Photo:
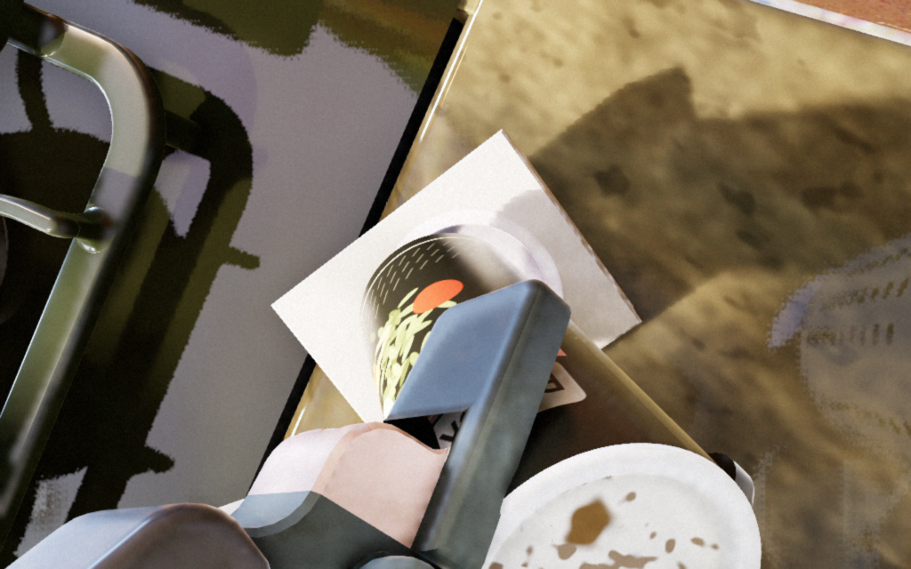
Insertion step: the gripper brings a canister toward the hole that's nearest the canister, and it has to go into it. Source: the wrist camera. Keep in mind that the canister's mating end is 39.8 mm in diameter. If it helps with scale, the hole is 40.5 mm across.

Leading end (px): (443, 314)
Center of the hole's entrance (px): (471, 301)
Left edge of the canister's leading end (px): (358, 322)
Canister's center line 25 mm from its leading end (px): (469, 358)
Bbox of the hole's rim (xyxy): [394, 223, 548, 375]
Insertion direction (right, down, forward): [0.09, -0.21, 0.97]
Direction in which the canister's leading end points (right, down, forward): [-0.22, -0.32, 0.92]
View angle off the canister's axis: 24 degrees

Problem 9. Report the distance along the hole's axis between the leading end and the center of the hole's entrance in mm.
Unclear from nearly end-on: roughly 11 to 31 mm. A side view would settle it.
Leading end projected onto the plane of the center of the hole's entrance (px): (451, 296)

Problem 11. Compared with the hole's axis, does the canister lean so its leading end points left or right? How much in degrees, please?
18 degrees left

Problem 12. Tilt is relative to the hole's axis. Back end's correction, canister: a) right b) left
b

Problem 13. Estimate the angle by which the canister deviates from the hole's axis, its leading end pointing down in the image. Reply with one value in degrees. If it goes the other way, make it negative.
-7

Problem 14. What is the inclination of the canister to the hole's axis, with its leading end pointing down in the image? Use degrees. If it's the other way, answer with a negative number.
-7

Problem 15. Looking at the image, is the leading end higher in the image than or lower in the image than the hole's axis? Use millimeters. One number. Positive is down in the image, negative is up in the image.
-1.3
